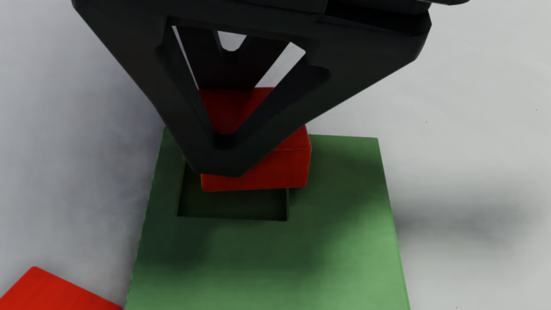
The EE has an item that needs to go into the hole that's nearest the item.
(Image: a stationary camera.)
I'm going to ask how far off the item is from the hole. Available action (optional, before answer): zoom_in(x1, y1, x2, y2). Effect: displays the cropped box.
zoom_in(150, 50, 380, 280)
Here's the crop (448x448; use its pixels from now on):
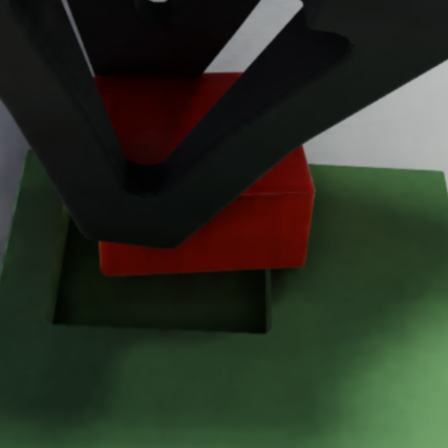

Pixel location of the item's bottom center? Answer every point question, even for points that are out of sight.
[194, 205]

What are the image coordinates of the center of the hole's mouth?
[163, 250]

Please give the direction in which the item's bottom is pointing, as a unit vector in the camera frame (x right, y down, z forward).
[-0.06, 0.75, 0.66]

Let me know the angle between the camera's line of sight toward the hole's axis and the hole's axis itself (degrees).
46

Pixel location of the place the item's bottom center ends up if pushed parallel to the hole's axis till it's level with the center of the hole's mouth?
[193, 224]

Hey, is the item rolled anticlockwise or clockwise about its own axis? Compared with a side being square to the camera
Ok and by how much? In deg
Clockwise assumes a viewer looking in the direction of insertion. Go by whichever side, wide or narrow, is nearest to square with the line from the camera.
8 degrees anticlockwise

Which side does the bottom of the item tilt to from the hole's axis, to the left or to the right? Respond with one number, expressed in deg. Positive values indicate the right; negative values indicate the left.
0

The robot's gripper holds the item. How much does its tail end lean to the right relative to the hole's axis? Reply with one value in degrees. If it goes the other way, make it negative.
0

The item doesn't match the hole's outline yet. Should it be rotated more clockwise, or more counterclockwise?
It should be rotated more clockwise.

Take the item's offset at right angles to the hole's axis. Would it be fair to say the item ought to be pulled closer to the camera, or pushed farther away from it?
pulled

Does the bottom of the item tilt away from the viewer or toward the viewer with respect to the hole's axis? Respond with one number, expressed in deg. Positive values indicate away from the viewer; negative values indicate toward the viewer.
0
